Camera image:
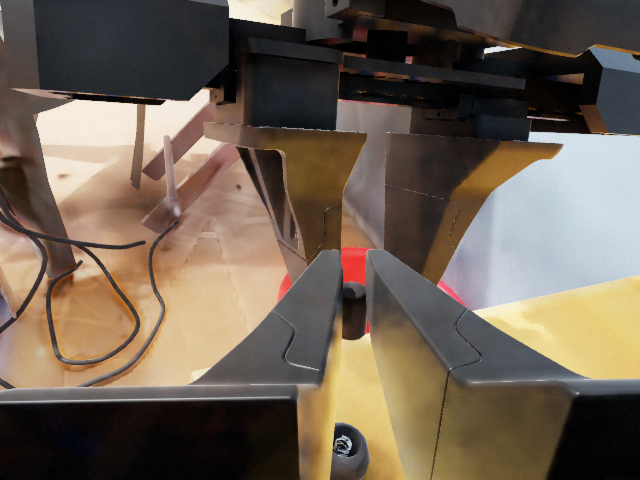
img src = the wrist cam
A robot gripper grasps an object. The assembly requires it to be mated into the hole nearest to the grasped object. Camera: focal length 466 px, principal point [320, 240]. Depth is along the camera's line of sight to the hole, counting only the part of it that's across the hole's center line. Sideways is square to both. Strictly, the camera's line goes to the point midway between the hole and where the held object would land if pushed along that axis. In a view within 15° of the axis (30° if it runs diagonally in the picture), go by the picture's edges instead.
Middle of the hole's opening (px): [345, 441]
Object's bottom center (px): [350, 331]
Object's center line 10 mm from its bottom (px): [351, 298]
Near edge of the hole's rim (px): [340, 455]
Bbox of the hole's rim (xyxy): [329, 426, 360, 456]
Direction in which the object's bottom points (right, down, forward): [0.00, 0.88, 0.47]
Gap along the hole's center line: 35.7 mm
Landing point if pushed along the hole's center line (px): [321, 413]
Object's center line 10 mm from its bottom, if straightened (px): [360, 302]

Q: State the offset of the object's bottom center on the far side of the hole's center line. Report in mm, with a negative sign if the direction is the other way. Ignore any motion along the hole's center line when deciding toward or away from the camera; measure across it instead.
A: +5.1

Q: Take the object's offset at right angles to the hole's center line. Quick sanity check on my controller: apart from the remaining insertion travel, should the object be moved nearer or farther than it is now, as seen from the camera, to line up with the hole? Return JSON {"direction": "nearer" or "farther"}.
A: {"direction": "nearer"}

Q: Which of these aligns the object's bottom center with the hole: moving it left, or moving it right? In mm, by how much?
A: 9.1 mm right

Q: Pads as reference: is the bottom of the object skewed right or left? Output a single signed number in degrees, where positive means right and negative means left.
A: 0

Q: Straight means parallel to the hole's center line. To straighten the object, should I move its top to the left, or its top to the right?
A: Top to the right

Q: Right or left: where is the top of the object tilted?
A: left

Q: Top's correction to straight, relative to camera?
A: 3° toward the camera.

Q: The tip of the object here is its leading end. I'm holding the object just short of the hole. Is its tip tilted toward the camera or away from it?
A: Toward the camera.
